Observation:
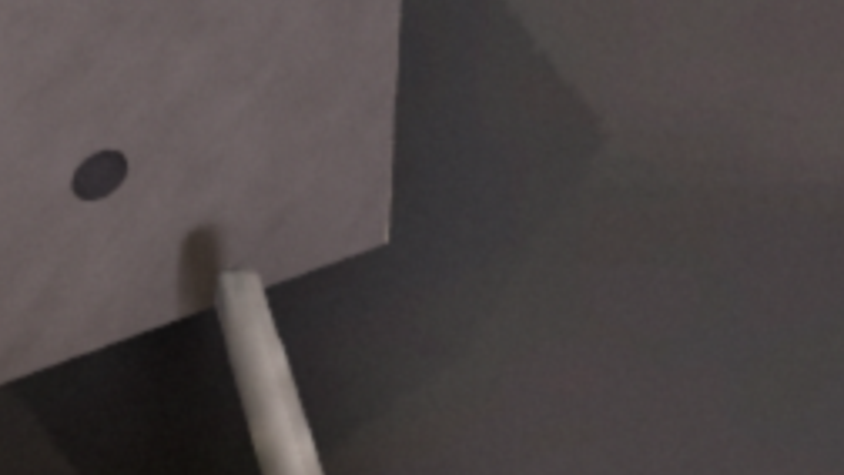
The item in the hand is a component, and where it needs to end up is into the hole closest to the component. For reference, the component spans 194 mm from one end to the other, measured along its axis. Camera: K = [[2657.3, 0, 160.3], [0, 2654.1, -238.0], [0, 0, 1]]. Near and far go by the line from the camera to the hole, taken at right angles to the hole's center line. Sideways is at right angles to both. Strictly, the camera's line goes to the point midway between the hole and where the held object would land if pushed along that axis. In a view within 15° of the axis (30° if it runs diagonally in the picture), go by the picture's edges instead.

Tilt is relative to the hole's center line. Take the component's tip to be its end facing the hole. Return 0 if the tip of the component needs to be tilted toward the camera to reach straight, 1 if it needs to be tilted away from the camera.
0
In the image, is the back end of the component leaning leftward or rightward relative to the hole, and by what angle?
Leftward, 14°
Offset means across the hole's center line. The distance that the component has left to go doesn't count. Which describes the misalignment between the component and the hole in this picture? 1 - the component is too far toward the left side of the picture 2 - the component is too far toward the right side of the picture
2
